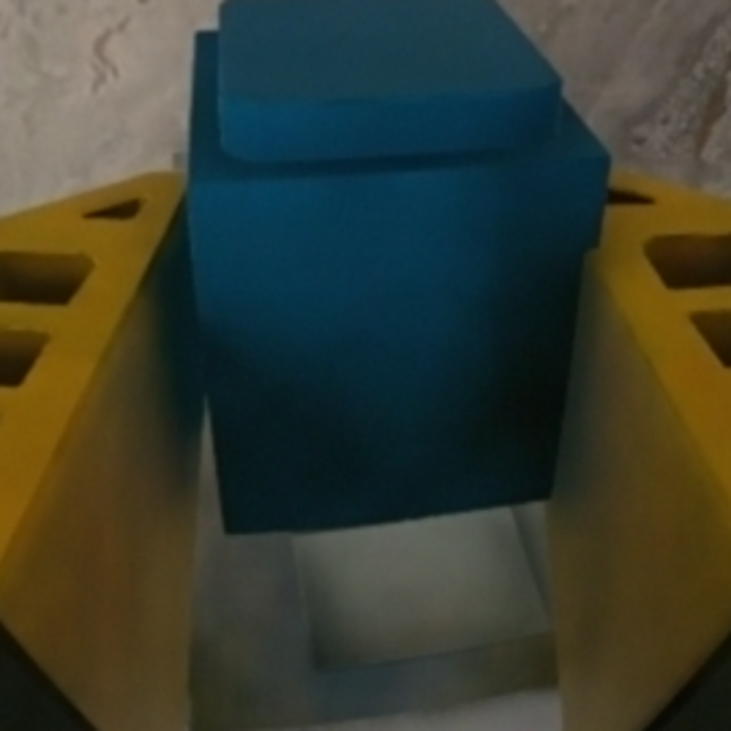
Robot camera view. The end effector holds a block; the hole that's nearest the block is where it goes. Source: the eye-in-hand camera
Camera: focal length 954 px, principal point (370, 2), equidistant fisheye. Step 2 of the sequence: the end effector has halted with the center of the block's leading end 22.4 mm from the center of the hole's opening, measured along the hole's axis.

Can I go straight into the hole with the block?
Not yet. Tilt the block's back end 8 degrees towards the camera, pivoting on its leading end. Move the block 8.0 mm right. Then push it straight in.
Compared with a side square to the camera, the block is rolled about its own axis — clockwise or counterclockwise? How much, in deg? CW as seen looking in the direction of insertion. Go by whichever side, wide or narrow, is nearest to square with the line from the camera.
counterclockwise, 9 degrees
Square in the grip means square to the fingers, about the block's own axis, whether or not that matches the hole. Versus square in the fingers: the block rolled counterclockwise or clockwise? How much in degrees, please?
counterclockwise, 8 degrees
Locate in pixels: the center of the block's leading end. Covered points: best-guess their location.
(369, 413)
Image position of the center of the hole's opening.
(433, 528)
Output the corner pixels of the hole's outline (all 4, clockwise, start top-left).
(278, 438), (529, 405), (609, 617), (311, 670)
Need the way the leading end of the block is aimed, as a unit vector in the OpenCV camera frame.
[-0.01, 0.95, 0.32]
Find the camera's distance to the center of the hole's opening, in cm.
12.2 cm
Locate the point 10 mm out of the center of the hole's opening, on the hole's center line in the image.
(438, 484)
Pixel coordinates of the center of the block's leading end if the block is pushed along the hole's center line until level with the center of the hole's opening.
(367, 522)
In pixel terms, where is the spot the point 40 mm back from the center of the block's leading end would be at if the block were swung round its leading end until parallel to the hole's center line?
(372, 98)
